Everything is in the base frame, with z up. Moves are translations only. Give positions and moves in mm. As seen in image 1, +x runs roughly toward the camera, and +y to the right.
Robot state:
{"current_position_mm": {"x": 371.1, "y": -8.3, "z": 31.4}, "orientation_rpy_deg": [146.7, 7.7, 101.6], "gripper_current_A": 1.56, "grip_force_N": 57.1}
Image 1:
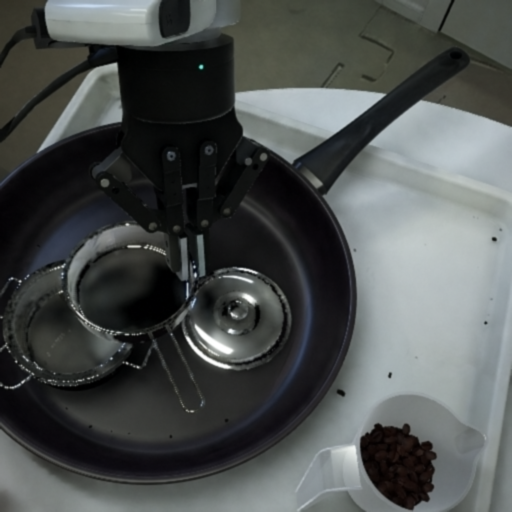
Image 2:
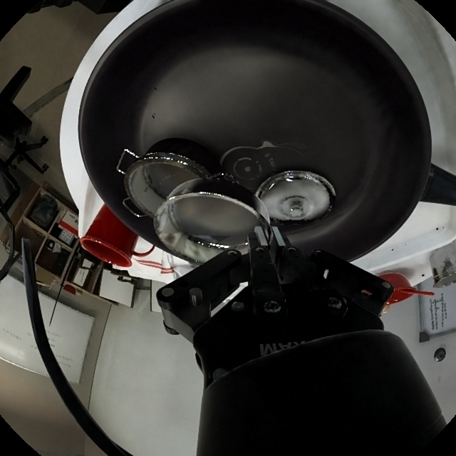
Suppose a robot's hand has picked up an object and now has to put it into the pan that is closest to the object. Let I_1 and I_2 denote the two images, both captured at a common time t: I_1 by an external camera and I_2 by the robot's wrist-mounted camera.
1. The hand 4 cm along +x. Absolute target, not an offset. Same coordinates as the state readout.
{"x": 411.1, "y": -8.3, "z": 31.4}
